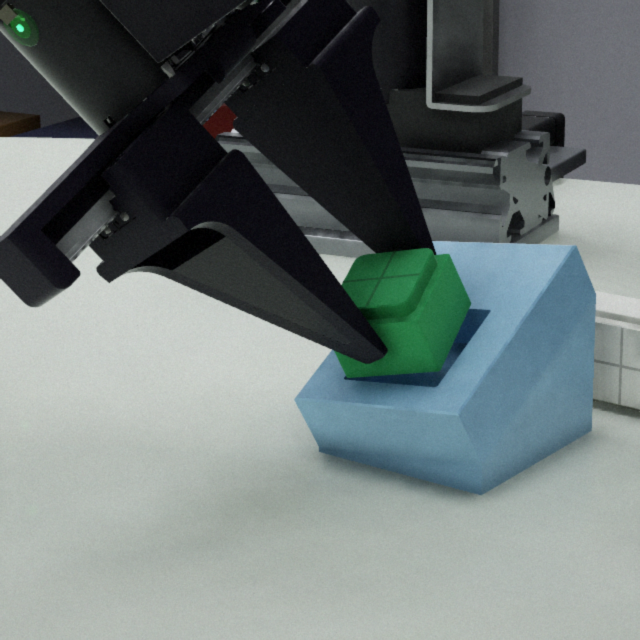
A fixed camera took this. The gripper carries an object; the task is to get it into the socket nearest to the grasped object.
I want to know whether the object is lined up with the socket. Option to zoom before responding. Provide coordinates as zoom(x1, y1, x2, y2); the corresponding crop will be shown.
zoom(290, 200, 560, 470)
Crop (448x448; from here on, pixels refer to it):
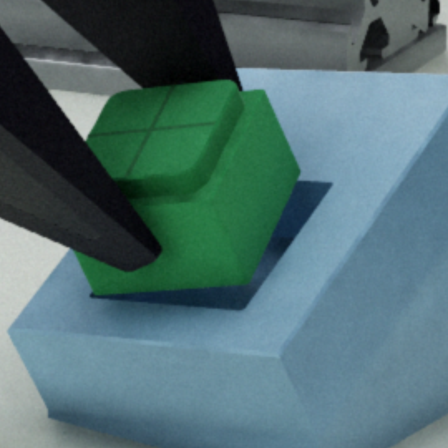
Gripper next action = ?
Turn the object 11 degrees clockwise, as seen from its tail end. Move the object 1.5 mm right. Then guide it straight in.
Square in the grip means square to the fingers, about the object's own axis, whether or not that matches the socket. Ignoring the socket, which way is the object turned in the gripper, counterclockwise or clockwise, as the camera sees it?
It's turned counterclockwise in the gripper.
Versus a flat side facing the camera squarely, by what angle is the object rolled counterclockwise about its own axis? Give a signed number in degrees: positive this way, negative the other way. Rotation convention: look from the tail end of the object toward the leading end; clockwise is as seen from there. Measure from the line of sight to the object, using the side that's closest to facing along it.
-34
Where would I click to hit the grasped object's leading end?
[198, 232]
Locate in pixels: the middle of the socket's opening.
[211, 240]
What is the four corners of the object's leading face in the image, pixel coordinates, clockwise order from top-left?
[150, 183], [302, 170], [249, 284], [93, 296]
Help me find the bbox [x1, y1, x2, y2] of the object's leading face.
[93, 170, 302, 296]
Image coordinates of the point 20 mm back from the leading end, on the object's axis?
[158, 147]
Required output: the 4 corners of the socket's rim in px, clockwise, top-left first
[180, 173], [334, 182], [243, 311], [87, 297]
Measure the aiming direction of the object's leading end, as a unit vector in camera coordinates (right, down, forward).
[0.38, 0.76, 0.52]
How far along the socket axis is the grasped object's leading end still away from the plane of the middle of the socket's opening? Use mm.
2.0 mm
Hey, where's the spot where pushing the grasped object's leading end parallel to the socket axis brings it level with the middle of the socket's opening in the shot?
[202, 241]
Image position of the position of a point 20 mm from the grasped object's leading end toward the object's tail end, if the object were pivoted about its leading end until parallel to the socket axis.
[157, 147]
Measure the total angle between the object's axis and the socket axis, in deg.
0 degrees
